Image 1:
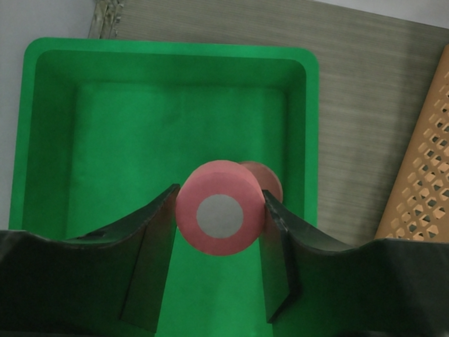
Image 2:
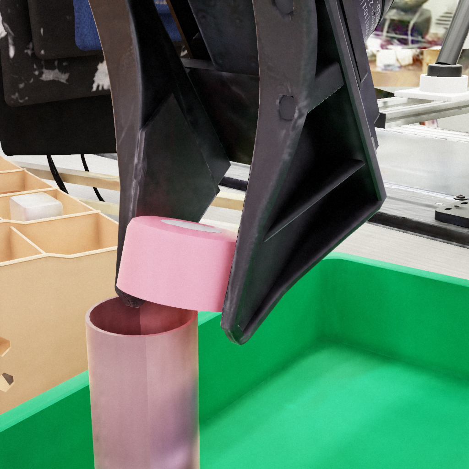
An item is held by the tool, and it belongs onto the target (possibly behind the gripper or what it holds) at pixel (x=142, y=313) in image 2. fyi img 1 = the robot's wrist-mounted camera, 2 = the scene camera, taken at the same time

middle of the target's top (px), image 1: x=248, y=195
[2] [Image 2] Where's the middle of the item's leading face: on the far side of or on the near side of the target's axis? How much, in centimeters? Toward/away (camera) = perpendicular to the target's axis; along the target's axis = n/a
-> near side, 0.90 cm
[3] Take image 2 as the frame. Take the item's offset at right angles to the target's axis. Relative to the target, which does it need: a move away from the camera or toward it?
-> away
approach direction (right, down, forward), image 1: [-0.01, 0.07, 1.00]
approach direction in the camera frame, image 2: [0.00, 0.95, 0.30]
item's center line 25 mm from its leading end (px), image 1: x=219, y=216
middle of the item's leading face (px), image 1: x=222, y=199
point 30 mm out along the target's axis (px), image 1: x=255, y=197
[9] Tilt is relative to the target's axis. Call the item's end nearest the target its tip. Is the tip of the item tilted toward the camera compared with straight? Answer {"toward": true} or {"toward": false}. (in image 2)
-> {"toward": true}
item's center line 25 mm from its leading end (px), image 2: x=191, y=226
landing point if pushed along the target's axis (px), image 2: x=179, y=321
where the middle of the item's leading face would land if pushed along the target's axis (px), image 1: x=221, y=198
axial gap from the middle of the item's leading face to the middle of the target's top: 1.03 cm
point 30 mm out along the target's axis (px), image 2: x=139, y=235
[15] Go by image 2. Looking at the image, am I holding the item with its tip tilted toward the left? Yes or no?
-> Yes
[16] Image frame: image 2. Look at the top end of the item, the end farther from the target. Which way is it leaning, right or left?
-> Right
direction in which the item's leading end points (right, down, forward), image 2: [-0.19, 0.98, 0.09]
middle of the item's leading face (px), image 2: x=178, y=294
